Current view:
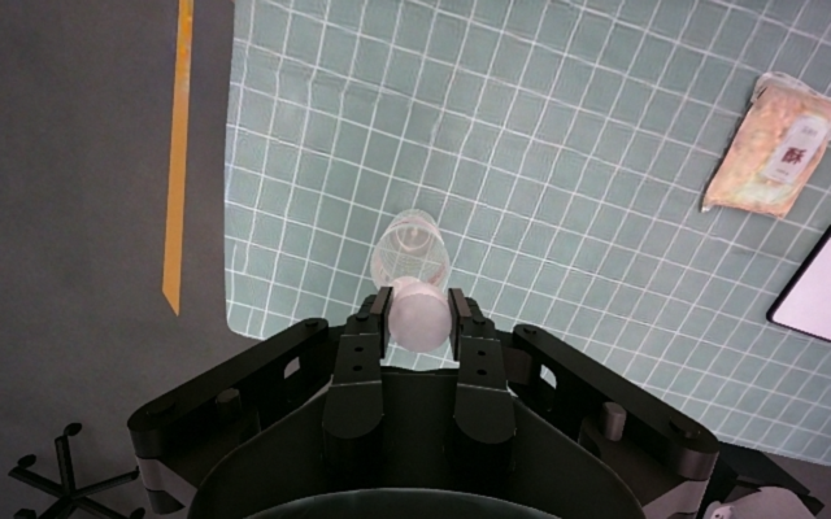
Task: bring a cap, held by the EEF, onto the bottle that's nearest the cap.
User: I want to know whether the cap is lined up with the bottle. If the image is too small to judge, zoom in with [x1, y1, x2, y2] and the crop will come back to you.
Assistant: [350, 250, 480, 380]
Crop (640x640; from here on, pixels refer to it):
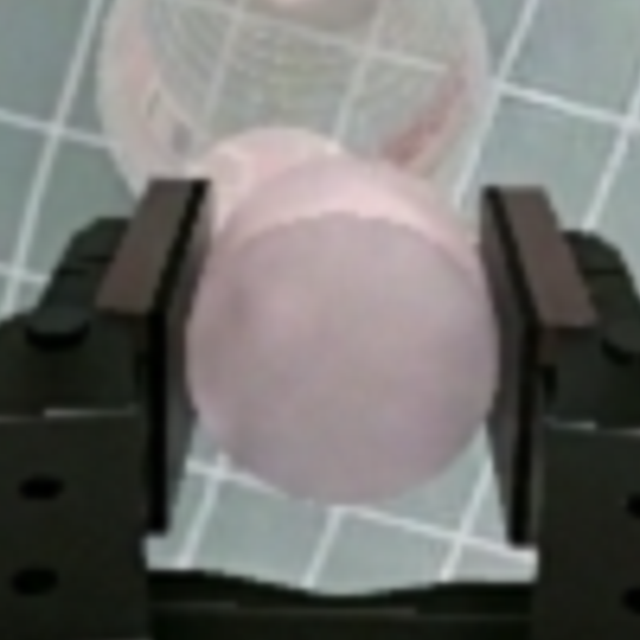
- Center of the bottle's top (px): x=278, y=226
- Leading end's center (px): x=343, y=289
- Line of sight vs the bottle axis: 23.1°
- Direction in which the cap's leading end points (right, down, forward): [0.02, -0.17, 0.99]
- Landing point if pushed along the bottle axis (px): x=343, y=225
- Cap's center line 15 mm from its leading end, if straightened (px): x=344, y=354

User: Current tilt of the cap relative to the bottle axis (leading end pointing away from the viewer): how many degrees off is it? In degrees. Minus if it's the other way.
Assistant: +5.9

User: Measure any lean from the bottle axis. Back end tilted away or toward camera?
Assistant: toward

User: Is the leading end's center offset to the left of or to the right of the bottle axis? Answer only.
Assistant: Right

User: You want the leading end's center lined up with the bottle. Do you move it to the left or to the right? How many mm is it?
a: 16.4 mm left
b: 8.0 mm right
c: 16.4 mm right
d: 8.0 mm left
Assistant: d

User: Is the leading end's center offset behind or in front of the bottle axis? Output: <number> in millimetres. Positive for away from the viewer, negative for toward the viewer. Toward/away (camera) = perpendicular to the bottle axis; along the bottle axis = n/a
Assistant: -0.6
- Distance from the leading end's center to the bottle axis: 8.0 mm
